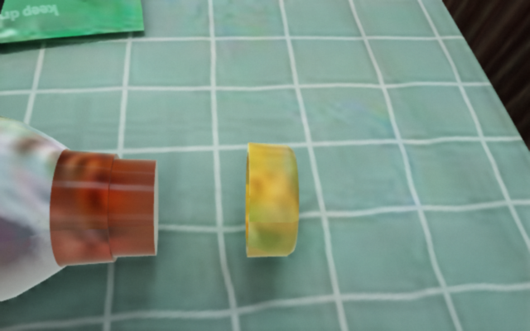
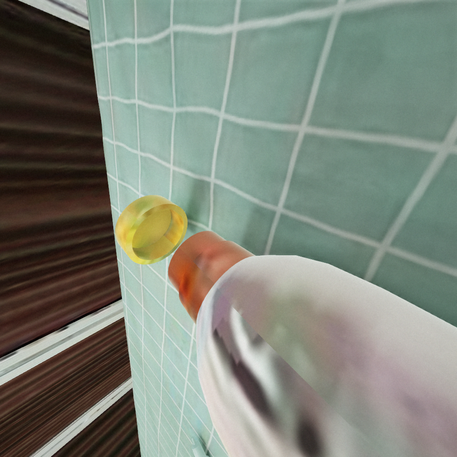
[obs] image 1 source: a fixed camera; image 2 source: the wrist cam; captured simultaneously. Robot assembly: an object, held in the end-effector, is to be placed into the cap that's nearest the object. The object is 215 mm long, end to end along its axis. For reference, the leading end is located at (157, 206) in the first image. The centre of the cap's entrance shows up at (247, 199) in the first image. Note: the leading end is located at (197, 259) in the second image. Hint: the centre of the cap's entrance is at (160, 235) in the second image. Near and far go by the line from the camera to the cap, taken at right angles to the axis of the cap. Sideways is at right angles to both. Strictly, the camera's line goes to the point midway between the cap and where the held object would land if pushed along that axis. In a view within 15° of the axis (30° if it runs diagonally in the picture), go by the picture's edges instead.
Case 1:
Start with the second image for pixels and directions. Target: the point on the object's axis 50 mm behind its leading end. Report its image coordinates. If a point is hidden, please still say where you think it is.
(273, 328)

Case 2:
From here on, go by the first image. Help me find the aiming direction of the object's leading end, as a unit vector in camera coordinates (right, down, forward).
[0.97, 0.01, 0.25]

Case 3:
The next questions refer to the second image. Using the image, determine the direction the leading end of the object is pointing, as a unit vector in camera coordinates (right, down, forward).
[-0.67, -0.42, 0.62]

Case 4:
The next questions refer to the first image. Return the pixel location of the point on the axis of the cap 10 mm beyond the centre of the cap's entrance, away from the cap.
(221, 198)

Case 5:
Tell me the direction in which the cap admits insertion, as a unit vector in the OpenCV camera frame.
[1.00, 0.01, 0.09]

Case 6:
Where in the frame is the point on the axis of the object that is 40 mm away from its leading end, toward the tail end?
(35, 209)

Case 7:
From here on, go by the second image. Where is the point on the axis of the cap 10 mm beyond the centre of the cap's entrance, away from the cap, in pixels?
(170, 243)

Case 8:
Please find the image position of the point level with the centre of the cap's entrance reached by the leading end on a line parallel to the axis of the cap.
(161, 230)

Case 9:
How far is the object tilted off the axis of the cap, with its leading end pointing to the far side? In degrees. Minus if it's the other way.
9

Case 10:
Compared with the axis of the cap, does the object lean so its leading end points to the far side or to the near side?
Far side

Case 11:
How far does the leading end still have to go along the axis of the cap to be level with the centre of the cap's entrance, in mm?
33.1 mm

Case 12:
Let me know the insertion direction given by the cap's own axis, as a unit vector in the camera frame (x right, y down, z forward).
[-0.74, -0.46, 0.48]

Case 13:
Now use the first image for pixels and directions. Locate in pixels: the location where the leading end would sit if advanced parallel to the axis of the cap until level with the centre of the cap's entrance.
(247, 207)

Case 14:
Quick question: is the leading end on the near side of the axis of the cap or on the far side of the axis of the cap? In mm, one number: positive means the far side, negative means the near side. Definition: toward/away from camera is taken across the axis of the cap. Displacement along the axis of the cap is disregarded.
-0.5
